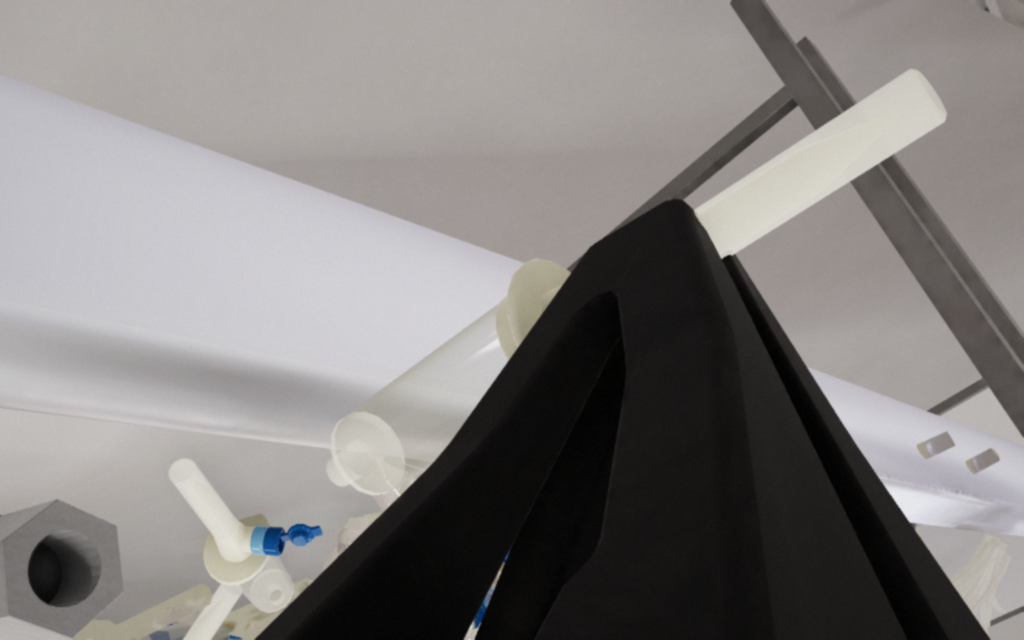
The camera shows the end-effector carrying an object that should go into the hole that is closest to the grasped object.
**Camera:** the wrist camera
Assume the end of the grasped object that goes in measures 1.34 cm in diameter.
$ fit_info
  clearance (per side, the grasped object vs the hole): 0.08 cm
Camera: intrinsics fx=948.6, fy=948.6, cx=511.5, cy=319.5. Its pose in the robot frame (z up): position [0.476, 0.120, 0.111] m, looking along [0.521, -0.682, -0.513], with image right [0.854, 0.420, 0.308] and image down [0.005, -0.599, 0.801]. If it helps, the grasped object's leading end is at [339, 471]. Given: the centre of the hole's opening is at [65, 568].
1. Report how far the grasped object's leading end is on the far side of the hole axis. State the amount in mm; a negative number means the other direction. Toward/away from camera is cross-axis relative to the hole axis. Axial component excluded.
2
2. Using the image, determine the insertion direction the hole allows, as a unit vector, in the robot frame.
[-0.38, -0.87, -0.32]
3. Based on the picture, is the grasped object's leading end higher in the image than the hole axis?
yes
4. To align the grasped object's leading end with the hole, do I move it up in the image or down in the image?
down
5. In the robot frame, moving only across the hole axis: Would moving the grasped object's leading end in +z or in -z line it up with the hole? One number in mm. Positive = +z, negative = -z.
6
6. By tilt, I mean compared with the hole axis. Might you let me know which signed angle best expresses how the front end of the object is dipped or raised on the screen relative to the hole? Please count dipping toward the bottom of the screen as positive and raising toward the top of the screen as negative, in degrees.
+13°
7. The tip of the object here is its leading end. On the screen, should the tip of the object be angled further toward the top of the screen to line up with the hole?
Yes
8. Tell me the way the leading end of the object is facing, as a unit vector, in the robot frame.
[-0.30, -0.95, -0.13]
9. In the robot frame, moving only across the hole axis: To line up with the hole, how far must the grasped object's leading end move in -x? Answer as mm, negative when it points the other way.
1
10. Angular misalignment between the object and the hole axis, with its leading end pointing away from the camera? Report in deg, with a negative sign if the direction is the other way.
3
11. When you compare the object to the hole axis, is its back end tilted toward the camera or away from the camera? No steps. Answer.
toward
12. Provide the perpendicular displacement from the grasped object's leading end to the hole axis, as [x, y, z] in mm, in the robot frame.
[-0.7, -1.8, 5.5]
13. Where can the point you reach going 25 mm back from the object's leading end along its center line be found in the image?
[444, 404]
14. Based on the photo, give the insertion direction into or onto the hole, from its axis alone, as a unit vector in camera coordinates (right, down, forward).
[-0.79, 0.26, 0.56]
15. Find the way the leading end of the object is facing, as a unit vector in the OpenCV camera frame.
[-0.69, 0.47, 0.56]
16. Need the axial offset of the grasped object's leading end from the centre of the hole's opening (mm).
80
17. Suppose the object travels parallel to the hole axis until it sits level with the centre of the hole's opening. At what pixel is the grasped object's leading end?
[68, 538]
